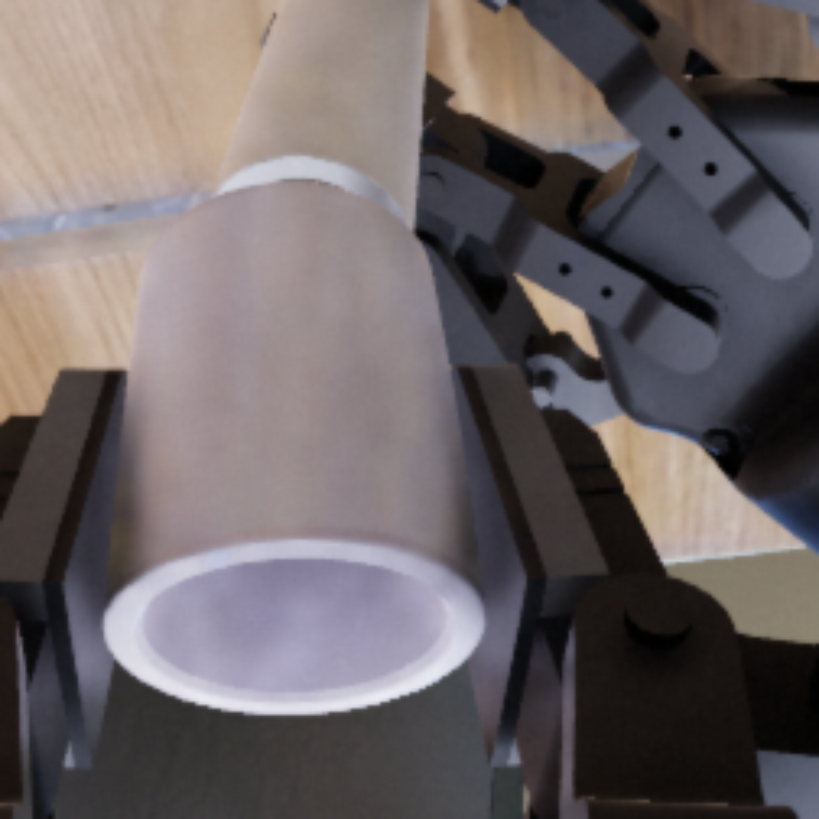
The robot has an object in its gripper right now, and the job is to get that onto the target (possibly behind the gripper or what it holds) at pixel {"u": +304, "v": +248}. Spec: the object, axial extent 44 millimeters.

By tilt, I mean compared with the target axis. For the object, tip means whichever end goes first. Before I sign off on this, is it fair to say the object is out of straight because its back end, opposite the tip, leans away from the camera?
Yes
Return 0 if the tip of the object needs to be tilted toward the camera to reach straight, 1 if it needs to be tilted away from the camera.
1
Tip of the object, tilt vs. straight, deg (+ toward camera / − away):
2.4°
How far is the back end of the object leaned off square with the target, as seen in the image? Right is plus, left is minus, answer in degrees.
10.4°
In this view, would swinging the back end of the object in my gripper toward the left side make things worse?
No
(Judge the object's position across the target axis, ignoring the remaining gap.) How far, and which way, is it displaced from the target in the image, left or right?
0.9 mm left
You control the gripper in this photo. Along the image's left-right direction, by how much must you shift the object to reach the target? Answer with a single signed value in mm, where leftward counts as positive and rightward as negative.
-0.9 mm
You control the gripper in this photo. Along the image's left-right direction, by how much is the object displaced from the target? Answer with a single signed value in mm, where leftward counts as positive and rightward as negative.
+0.9 mm
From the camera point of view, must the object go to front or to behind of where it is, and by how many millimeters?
To behind, 2.8 mm
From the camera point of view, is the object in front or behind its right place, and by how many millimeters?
In front, 2.8 mm
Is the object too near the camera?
Yes
